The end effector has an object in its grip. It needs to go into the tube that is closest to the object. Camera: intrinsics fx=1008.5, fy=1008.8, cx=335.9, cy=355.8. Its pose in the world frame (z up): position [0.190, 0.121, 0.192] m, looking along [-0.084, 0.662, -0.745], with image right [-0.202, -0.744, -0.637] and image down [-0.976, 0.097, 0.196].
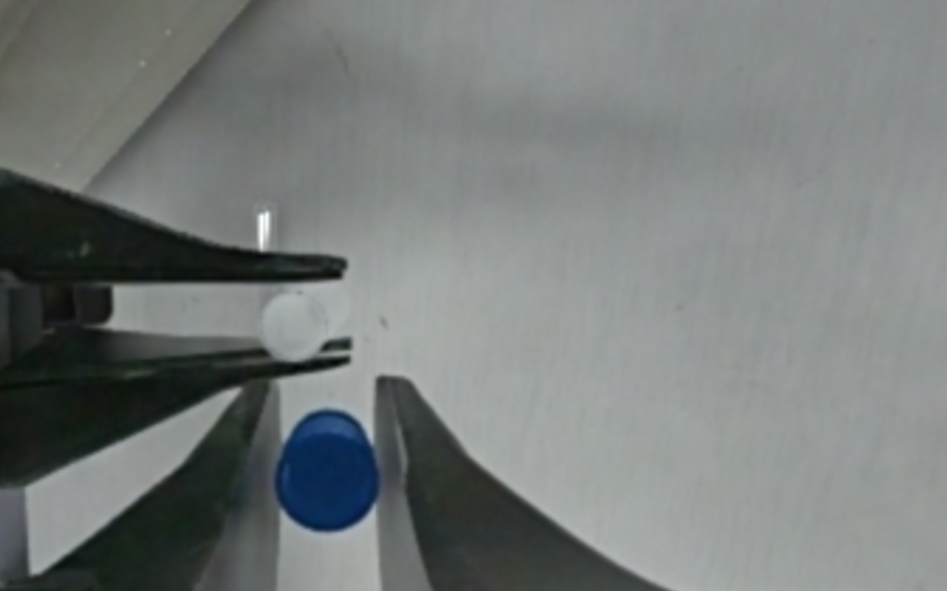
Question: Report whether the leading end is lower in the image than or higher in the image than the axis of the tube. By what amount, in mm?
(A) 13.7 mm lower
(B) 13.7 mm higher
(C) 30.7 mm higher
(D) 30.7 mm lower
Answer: A
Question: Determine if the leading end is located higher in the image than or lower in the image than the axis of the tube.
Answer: Lower
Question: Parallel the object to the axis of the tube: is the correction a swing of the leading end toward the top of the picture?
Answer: No
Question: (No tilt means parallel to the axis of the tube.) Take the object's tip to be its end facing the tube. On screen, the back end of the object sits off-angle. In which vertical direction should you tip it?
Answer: Up
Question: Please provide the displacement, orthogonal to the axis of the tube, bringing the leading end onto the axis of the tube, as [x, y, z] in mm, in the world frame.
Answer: [15.2, 5.0, 3.6]
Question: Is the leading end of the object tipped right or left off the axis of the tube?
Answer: Left
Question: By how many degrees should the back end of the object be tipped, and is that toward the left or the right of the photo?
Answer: 4°, toward the left.
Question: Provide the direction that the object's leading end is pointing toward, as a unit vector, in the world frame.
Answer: [0.11, 0.62, -0.77]
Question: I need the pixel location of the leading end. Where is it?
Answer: (328, 444)
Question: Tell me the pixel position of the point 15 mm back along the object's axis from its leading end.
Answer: (327, 478)
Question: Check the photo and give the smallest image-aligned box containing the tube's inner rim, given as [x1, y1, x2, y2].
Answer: [260, 293, 325, 359]
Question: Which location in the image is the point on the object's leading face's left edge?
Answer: (289, 444)
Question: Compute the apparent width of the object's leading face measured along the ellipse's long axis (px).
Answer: 79 px
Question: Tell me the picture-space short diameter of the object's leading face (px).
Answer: 76 px
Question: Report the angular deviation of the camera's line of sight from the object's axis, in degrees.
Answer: 17°
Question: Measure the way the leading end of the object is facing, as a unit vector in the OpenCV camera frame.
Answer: [0.01, -0.20, 0.98]
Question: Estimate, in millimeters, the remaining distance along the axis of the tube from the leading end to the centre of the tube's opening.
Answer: Hard to tell when looking along the axis: roughly 32 to 51 mm. A side view would settle it.
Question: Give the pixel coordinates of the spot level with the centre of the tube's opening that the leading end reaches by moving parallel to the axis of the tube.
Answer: (345, 406)
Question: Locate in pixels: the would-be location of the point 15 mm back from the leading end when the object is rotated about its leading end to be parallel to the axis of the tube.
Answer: (318, 467)
